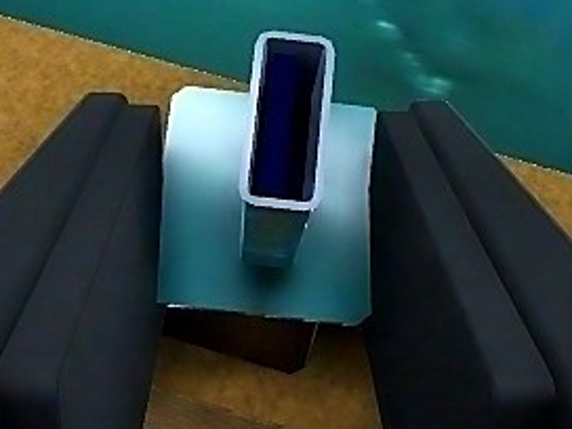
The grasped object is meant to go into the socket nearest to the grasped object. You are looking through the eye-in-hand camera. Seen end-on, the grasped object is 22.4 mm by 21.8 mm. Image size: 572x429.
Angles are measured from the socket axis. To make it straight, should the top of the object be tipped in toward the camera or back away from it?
It should be tipped 10 degrees back away from the camera.
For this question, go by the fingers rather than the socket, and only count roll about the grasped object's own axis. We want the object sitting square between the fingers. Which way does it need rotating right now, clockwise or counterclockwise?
It needs rotating counterclockwise, by 5°.
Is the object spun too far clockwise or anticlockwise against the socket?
anticlockwise
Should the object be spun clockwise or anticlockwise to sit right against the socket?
clockwise
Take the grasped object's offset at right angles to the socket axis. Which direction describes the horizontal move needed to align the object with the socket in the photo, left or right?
Left
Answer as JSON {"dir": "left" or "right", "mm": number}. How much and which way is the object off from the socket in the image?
{"dir": "right", "mm": 3.3}
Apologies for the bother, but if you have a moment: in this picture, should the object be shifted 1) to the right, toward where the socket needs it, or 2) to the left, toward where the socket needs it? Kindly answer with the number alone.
2
